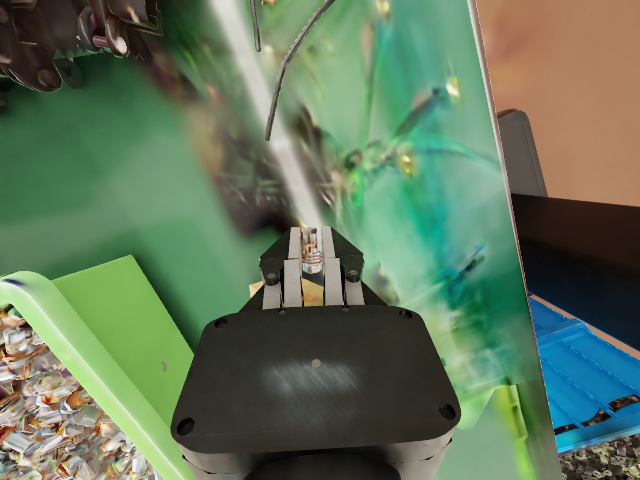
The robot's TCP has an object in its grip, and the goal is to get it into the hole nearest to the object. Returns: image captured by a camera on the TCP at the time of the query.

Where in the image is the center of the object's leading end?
(312, 270)

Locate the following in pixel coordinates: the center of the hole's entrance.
(302, 297)

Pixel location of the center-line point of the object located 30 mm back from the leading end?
(310, 229)

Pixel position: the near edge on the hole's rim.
(302, 302)

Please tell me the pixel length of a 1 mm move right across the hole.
1.3

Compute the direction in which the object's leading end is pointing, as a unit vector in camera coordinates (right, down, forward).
[0.05, 0.97, 0.24]

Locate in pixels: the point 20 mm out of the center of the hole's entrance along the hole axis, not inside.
(300, 273)

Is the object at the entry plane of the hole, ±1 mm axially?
no

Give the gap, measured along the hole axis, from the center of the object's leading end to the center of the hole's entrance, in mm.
24.7 mm

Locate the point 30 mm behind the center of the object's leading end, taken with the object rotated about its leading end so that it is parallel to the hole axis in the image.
(309, 229)

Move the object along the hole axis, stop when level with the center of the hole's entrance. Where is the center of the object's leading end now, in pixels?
(314, 301)

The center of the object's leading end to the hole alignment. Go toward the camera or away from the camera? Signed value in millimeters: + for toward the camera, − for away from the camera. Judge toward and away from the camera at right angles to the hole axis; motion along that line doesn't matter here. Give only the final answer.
-8.8

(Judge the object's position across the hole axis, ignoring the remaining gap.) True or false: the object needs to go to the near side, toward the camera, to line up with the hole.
False

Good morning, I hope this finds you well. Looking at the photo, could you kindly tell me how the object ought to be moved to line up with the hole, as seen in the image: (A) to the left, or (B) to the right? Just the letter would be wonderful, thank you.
A

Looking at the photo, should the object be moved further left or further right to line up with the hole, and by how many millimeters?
Further left, 8.9 mm
